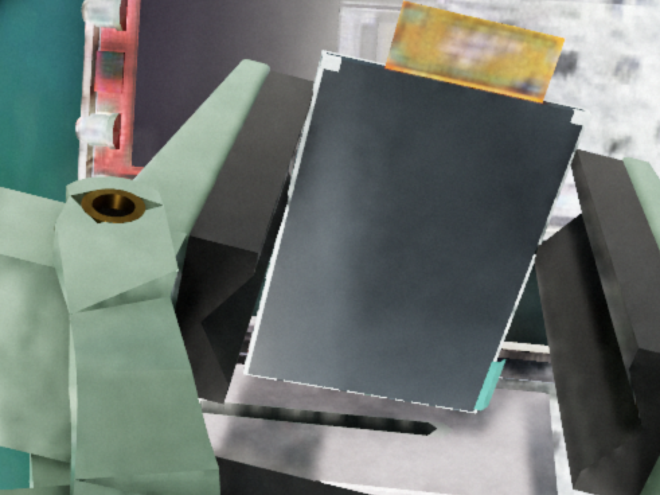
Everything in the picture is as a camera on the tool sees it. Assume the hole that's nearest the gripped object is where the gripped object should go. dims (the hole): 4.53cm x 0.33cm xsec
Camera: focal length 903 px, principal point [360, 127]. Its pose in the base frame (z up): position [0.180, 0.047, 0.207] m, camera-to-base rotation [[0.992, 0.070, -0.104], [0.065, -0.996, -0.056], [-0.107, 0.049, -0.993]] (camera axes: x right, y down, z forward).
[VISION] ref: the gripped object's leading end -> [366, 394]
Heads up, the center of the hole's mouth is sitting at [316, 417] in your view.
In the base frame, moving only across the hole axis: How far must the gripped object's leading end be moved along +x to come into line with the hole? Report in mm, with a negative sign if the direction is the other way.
-9.7
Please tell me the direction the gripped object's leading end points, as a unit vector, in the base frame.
[-0.21, -0.92, -0.32]
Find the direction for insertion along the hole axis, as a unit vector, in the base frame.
[0.00, -0.90, -0.43]
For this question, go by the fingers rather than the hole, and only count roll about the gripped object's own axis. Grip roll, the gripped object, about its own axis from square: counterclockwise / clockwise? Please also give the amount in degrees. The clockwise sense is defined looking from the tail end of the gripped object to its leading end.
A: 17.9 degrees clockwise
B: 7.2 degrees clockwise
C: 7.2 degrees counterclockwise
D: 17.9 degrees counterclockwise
C
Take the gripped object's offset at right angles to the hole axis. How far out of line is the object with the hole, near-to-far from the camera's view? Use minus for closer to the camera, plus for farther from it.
-4.5 mm
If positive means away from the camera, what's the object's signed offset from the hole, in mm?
-4.5 mm
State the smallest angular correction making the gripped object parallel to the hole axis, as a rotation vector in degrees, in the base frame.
[6, -5, 11]
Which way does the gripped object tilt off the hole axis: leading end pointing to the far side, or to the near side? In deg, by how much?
4.7 degrees to the near side
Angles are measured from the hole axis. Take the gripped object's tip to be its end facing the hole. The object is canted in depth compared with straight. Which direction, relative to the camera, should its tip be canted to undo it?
Away from the camera
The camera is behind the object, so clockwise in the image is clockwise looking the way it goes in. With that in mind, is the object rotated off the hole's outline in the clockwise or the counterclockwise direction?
It's rotated off in the counterclockwise direction.
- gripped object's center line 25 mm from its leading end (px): [402, 277]
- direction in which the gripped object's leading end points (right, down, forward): [-0.23, 0.89, 0.39]
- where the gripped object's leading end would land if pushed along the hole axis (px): [365, 436]
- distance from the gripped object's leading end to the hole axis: 10.2 mm
